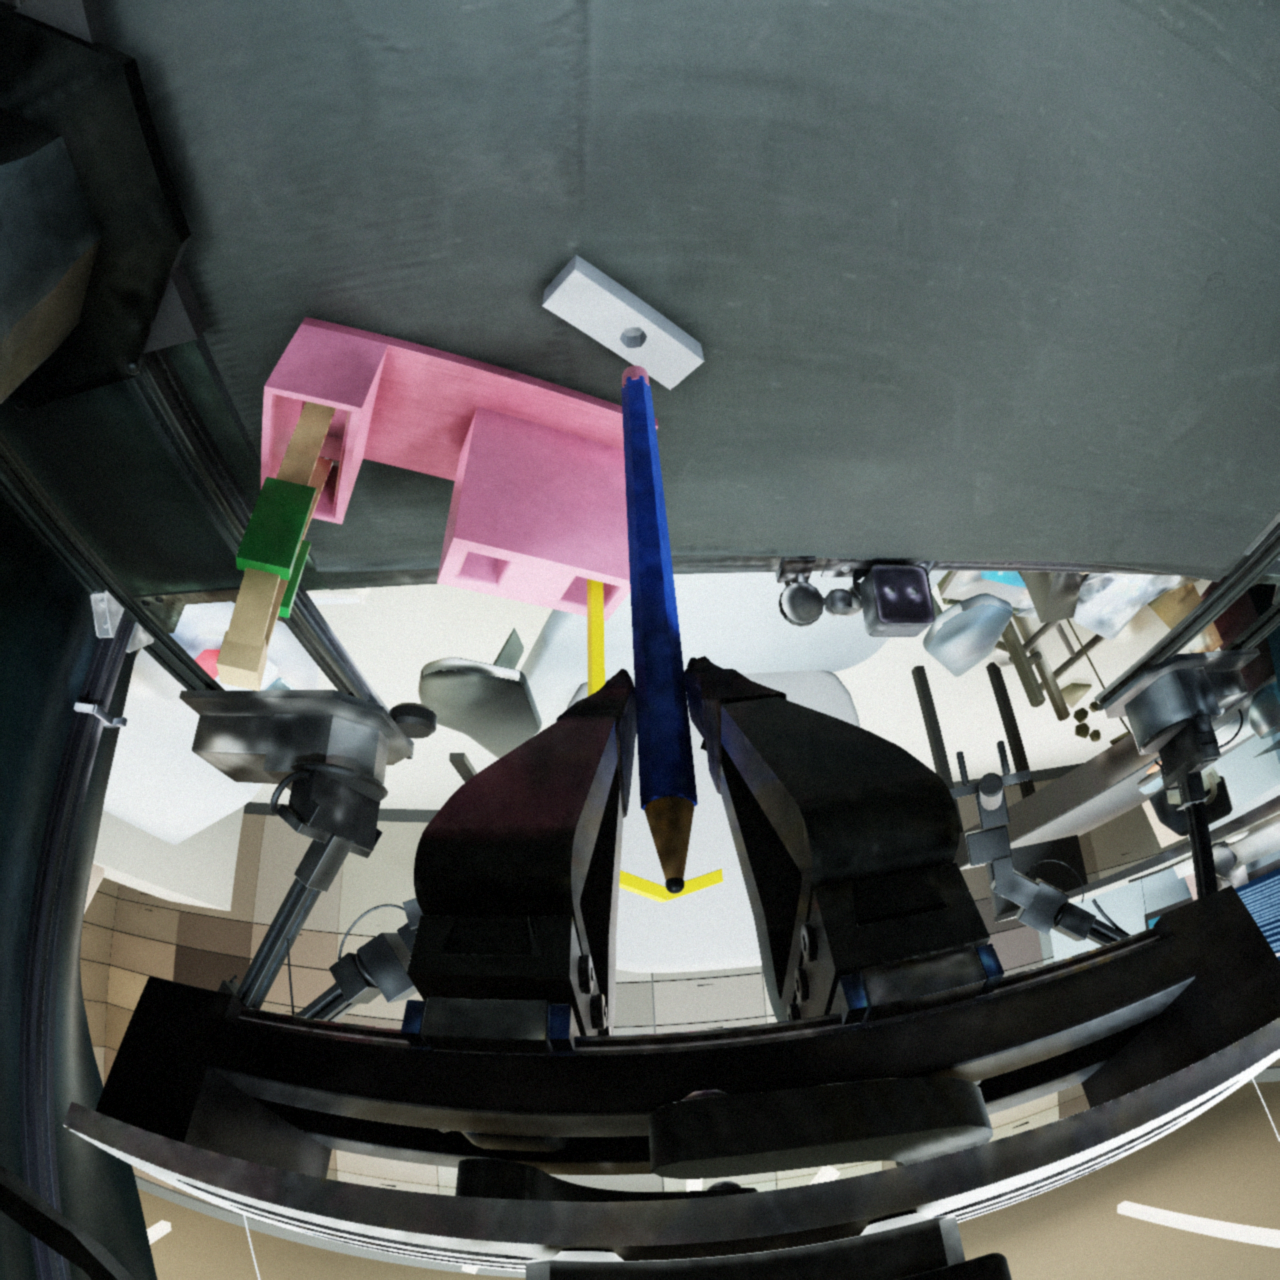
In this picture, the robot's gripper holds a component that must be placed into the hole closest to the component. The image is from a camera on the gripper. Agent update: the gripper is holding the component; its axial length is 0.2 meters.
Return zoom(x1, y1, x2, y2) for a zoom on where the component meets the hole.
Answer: zoom(570, 280, 740, 450)
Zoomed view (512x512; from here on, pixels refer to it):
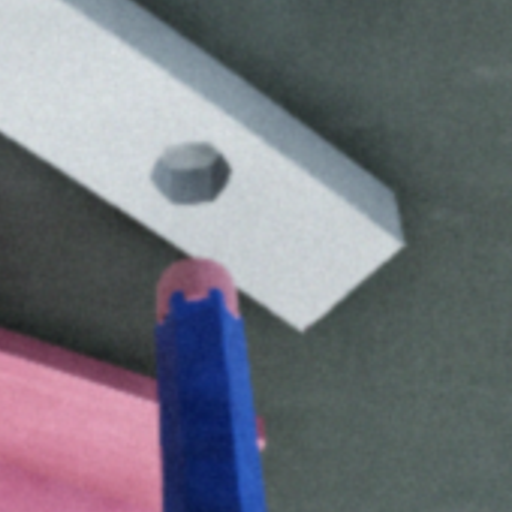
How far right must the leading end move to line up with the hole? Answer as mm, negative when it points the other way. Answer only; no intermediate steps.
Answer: 0
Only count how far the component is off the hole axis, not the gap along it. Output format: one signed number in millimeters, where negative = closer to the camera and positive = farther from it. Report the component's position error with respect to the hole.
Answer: -3
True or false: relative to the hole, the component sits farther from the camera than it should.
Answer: False
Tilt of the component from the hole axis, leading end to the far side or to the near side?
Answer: far side
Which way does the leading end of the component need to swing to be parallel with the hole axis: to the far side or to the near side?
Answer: near side
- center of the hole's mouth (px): (191, 173)
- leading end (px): (195, 289)
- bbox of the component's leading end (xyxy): [156, 254, 235, 323]
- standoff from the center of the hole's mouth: 34 mm
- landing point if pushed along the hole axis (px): (186, 159)
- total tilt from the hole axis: 10 degrees
